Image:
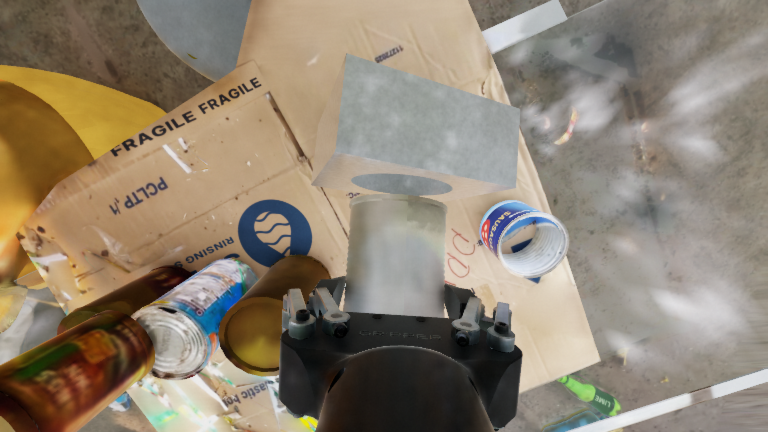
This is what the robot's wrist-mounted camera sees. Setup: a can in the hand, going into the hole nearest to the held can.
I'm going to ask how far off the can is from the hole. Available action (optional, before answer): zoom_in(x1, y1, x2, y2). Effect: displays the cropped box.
zoom_in(270, 70, 500, 300)
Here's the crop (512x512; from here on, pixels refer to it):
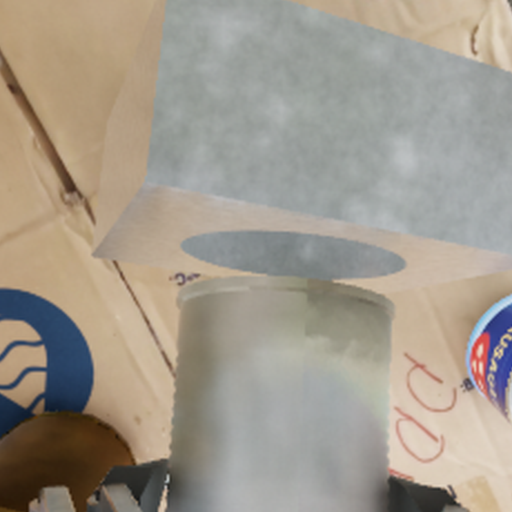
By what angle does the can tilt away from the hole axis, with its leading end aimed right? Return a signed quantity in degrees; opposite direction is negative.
-1.6
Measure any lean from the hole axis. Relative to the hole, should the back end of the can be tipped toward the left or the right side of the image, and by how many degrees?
Toward the left side, 1.6 degrees
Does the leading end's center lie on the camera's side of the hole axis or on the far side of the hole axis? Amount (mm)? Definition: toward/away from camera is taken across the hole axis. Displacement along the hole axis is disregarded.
Unclear from this view: probably between 6 mm to the camera's side and 10 mm to the far side. A closer look or another angle would help.
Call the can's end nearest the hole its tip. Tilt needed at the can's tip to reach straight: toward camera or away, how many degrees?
Toward, 5.9°
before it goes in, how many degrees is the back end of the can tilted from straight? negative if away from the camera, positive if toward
+5.9°
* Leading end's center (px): x=285, y=304
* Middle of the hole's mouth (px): x=292, y=258
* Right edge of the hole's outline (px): x=404, y=268
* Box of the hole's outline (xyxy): [180, 230, 406, 279]
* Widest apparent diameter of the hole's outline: 227 px
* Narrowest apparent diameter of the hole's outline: 45 px
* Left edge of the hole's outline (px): x=181, y=248
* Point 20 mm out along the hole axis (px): x=286, y=315
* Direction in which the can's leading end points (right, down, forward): [0.07, -0.98, 0.20]
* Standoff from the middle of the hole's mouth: 16 mm
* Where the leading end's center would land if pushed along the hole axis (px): x=289, y=260
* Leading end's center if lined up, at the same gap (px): x=287, y=304
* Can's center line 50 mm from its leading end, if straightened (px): x=271, y=449
